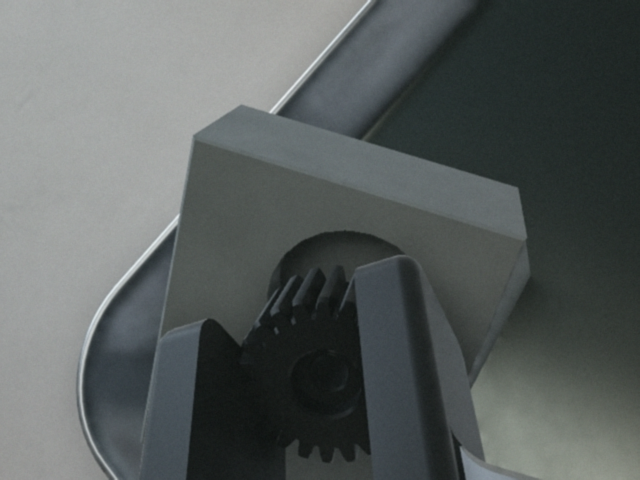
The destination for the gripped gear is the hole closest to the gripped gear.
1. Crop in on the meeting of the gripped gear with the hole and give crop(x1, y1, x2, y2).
crop(180, 160, 490, 470)
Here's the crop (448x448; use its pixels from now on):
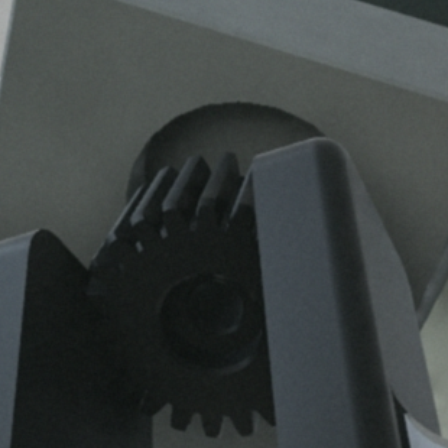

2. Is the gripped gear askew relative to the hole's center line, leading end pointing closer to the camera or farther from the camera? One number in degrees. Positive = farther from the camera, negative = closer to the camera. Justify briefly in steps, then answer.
If it were straight, the gripped gear would be seen about 32° from end-on
It's seen about 27° from end-on
Its rear end leans 32 - 27 = 5° closer to the camera, so its leading end points farther from the camera
Answer: 5

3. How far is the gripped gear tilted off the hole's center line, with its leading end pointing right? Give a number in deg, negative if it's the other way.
0

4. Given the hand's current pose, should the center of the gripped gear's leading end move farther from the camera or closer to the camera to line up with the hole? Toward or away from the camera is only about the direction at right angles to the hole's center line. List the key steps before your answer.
Leading end at [231, 262], hole at [244, 216]
Gap along the axis ≈ 6.1 mm
Pushed straight in, it lands at [242, 230]
Its miss has a component of 14.3 px farther from the camera
Scale that way ≈ 8.97 px/mm
Offset = 14.3 / 8.97 = 1.6 mm
Answer: Closer

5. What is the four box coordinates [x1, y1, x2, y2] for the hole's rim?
[126, 101, 367, 320]

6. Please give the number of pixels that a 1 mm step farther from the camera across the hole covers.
9.0

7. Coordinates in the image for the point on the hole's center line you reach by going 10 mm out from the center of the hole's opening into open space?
[225, 268]

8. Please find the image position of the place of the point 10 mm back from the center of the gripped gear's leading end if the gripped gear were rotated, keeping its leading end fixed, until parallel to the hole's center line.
[209, 323]

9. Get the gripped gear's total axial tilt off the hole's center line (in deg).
5
